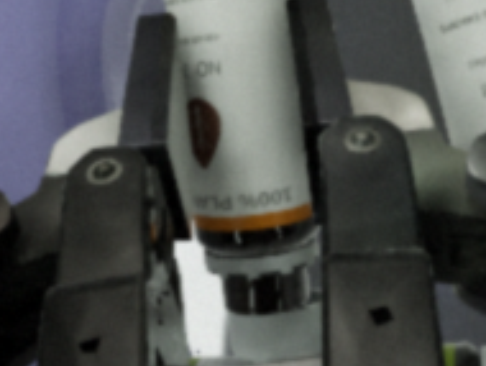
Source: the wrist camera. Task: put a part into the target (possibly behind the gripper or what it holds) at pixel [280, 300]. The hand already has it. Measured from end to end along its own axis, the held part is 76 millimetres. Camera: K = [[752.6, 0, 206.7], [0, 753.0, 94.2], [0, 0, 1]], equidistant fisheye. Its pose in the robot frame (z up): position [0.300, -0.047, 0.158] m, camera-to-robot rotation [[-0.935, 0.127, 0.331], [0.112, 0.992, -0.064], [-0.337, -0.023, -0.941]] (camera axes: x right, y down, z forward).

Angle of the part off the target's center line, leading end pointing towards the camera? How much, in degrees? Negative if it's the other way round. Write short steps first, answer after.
If it were straight, the part would be seen about 78° from end-on
It's seen about 72° from end-on
Its tail end leans 78 - 72 = 6° nearer to the camera, so its leading end points further from the camera
Answer: -6
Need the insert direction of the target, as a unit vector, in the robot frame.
[0.00, 1.00, 0.00]
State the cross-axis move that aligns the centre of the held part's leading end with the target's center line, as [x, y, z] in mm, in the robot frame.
[-0.9, 0.0, -6.3]
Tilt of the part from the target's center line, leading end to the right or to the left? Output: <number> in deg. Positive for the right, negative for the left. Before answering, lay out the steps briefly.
Leading end at [266, 301]
50 mm back along its center line: [234, 40]
If it were straight, that would be at [237, 42]
The difference has a component of 2.2 px to the left
At about 5.34 px/mm, that's 2.2 / 5.34 = 0.4 mm
Its tail end leans asin(0.4 / 50) = 0° that way
Answer: 0
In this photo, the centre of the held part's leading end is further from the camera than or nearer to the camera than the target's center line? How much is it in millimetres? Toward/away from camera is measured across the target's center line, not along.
Unclear from this view: somewhere between 14.0 mm nearer and 3.0 mm nearer. I'd look again from closer, or from another side.
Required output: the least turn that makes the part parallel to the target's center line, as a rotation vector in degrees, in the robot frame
[5, 0, 1]
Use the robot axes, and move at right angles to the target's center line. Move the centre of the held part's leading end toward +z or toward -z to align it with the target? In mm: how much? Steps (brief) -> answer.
Move to the right ≈ 2.6 mm, along [-0.96, 0.00, -0.28]
Move further from the camera ≈ 5.8 mm, along [0.28, 0.00, -0.96]
z: 2.6 × -0.28 + 5.8 × -0.96 = -6.3 mm
Answer: 6.3 mm -z
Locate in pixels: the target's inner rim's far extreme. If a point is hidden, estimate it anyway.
[278, 291]
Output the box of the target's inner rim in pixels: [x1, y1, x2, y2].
[235, 290, 324, 311]
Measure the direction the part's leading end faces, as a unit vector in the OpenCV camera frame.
[0.13, 0.99, 0.03]
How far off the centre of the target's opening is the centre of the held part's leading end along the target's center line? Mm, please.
1.3 mm
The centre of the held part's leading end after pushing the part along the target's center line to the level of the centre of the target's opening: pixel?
[267, 308]
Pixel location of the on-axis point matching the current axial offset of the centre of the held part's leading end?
[279, 294]
